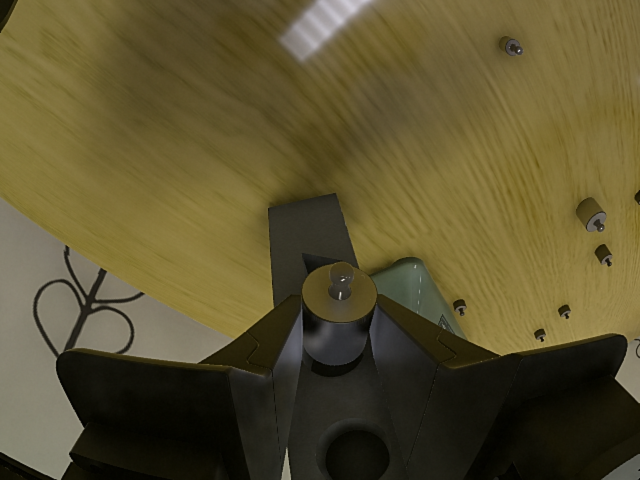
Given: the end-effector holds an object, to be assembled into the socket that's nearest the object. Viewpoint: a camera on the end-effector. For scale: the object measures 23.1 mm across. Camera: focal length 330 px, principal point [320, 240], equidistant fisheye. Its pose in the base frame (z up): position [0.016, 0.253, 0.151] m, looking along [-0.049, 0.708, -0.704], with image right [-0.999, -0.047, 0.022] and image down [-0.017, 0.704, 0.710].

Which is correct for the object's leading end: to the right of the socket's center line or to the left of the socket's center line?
right
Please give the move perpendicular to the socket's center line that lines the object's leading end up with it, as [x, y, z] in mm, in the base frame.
[1.5, 0.3, 0.0]
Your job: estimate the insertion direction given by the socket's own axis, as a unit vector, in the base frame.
[-0.21, 0.98, 0.00]
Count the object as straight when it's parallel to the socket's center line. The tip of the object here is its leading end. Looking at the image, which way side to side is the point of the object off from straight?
Left
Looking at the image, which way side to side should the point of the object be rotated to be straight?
Right
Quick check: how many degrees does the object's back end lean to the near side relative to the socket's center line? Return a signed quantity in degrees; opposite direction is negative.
-0.7
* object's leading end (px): [334, 337]
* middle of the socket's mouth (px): [332, 346]
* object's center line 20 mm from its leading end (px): [338, 304]
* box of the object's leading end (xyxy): [302, 311, 365, 365]
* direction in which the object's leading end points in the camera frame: [-0.03, 0.74, 0.67]
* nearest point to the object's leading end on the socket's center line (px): [329, 337]
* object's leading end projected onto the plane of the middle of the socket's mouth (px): [336, 346]
